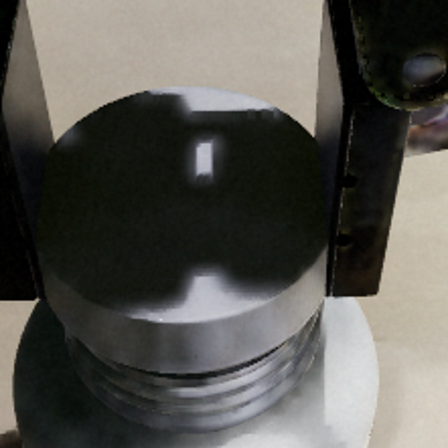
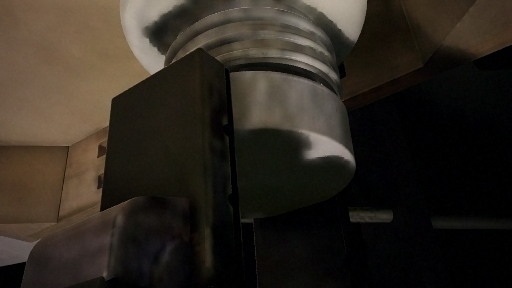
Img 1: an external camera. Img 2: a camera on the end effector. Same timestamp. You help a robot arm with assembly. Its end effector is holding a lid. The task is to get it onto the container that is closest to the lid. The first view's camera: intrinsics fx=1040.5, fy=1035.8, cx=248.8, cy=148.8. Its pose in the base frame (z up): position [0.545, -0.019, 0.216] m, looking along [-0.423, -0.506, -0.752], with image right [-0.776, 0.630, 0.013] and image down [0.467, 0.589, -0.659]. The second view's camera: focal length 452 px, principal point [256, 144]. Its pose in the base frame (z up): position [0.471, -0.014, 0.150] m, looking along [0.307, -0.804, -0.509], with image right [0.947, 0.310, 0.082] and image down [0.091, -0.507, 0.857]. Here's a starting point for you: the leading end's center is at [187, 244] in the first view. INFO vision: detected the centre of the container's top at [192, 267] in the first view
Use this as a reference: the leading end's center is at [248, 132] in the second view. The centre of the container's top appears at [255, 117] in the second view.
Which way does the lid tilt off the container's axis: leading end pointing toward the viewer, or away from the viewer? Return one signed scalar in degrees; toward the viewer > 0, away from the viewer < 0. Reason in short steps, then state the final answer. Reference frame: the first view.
If it were straight, the lid would be seen about 36° from end-on
It's seen about 37° from end-on
Its tail end leans 37 - 36 = 1° away from the viewer, so its leading end points toward the viewer
Answer: 1
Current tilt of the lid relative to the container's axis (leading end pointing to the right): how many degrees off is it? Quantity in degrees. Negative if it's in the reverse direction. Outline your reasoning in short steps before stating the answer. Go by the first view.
Leading end at [187, 244]
10 mm back along its center line: [184, 197]
If it were straight, that would be at [185, 198]
The difference has a component of 0.4 px to the left
At about 7.83 px/mm, that's 0.4 / 7.83 = 0.1 mm
Its tail end leans asin(0.1 / 10) = 1° that way, so its leading end points to the right
Answer: 1
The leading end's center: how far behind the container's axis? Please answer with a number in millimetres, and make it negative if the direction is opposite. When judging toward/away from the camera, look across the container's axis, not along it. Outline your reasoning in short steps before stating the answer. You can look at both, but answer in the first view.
The first view: leading end at [187, 244], container at [192, 267]
The second view: leading end at [248, 132], container at [255, 117]
Let g be the gap along the axis, d the offset away from the first view's camera, and s the offset to the right in the first view
s ≈ -0.5 mm
In the first view it looks 3.1 mm out along the axis: 0.57 g + 0.82 d = 3.1
In the second view it looks 2.9 mm out along the axis: 0.83 g + 0.31 d - 0.46 s = 2.9
Solving: g = 2.4 mm, d = 2.1 mm
Answer: 2.1
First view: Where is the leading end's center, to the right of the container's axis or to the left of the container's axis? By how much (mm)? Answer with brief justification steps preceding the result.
Leading end at [187, 244], container at [192, 267]
Gap along the axis ≈ 2.3 mm
Pushed straight on, it lands at [188, 254]
Its miss has a component of 3.9 px to the left
Scale that way ≈ 7.36 px/mm
Offset = 3.9 / 7.36 = 0.5 mm
Answer: 0.5 mm left
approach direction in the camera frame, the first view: [-0.01, 0.66, 0.75]
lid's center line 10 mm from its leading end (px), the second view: [252, 177]
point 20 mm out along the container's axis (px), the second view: [264, 209]
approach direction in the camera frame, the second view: [-0.08, -0.86, 0.51]
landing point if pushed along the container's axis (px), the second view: [248, 123]
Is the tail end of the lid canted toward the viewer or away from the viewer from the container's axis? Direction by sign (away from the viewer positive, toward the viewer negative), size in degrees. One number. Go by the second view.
1
